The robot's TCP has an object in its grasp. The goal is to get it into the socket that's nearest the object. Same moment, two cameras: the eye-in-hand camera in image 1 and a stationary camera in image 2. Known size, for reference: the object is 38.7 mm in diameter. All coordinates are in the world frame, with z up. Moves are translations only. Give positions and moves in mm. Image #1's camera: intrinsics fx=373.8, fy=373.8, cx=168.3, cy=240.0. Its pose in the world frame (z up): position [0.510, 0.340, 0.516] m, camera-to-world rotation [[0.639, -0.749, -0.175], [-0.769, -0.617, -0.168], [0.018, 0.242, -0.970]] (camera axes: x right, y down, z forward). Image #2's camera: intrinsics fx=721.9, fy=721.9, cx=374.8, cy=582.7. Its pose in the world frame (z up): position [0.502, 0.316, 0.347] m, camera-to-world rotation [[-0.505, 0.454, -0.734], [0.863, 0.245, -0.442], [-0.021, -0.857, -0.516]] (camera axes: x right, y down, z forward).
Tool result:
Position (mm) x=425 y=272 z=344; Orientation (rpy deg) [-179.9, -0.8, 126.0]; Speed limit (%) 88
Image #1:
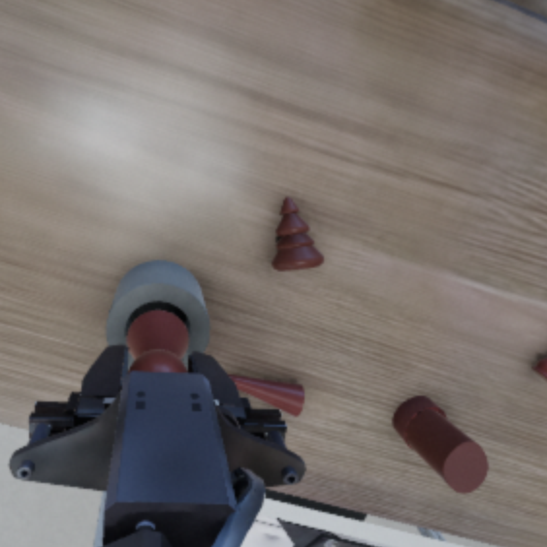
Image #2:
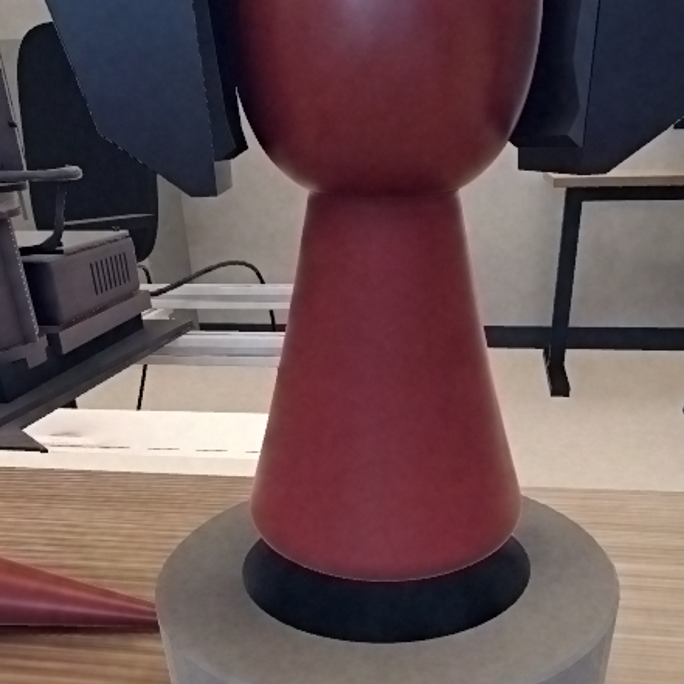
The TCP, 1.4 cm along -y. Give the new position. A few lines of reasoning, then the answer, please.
Now at x=425 y=272 z=344
Move by x=0 y=-14 z=0
x: 425 + 0 = 425
y: 272 - 14 = 258
z: 344 + 0 = 344
Answer: x=425 y=258 z=344
